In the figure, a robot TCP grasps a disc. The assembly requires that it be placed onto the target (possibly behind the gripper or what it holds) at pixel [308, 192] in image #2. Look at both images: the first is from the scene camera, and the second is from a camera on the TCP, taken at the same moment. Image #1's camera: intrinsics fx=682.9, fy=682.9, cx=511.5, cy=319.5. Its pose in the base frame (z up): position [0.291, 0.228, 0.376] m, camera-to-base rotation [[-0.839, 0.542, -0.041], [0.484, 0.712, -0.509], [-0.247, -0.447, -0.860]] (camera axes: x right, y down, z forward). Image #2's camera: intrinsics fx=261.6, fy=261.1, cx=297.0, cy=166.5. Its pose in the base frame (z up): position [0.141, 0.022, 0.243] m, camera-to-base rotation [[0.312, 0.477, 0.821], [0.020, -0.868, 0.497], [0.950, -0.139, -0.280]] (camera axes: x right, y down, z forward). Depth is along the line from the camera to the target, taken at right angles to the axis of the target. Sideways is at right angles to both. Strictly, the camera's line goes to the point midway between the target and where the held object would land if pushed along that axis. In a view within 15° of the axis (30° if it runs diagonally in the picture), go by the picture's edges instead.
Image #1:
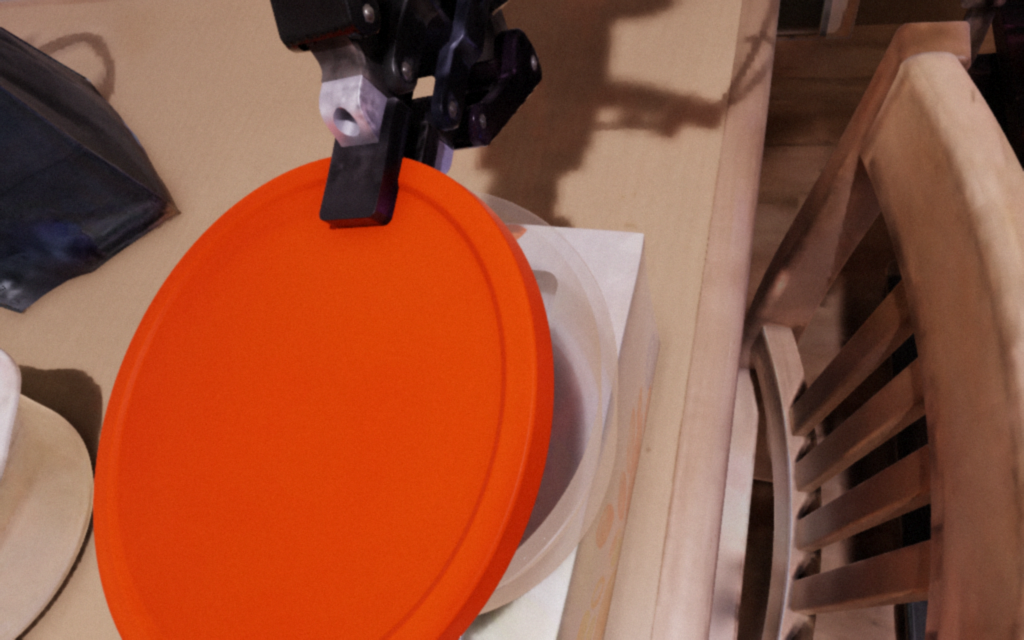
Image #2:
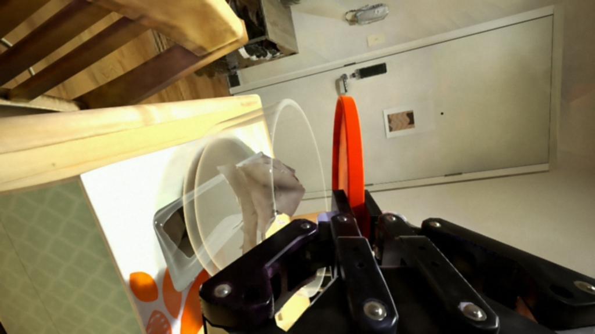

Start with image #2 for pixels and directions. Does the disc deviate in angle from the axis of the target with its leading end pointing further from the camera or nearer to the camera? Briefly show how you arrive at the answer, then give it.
If it were straight, the disc would be seen about 82° from end-on
It's seen about 94° from end-on
Its rear end leans 94 - 82 = 12° further from the camera, so its leading end points nearer to the camera
Answer: Nearer

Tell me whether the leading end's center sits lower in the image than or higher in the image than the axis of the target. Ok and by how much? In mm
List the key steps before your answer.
Leading end at (337, 190), target at (308, 192)
Gap along the axis ≈ 20.2 mm
Pushed straight on, it lands at (314, 193)
Its miss has a component of 0.9 px toward the bottom of the picture
Scale that way ≈ 1.18 px/mm
Offset = 0.9 / 1.18 = 0.8 mm
Answer: 0.8 mm lower

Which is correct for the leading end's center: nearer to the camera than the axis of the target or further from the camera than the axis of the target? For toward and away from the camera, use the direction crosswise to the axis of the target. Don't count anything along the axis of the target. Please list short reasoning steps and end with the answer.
Image #2: leading end at (337, 190), target at (308, 192)
Image #1: leading end at (303, 411), target at (380, 376)
Let g be the gap along the axis, d the offset away from image #2's camera, and s the offset downward in image #2
s ≈ 0.7 mm
In image #2 it looks 25.2 mm out along the axis: 0.97 g + 0.25 d = 25.2
In image #1 it looks 22.1 mm across the axis (down is positive): 0.99 d + 0.14 s = 22.1
Solving: g = 20.3 mm, d = 22.2 mm
Answer: Further

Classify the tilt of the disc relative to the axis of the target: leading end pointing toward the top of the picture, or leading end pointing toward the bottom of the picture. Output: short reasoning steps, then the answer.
Leading end at (337, 190)
10 mm back along its center line: (348, 190)
If it were straight, that would be at (348, 189)
The difference has a component of 1.4 px toward the bottom of the picture
At about 1.17 px/mm, that's 1.4 / 1.17 = 1.2 mm
Its rear end leans asin(1.2 / 10) = 7° that way, so its leading end points toward the top of the picture
Answer: Up
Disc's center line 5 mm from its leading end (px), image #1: (290, 408)
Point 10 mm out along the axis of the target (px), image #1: (367, 364)
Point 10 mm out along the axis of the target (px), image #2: (320, 191)
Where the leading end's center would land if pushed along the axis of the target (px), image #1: (336, 432)
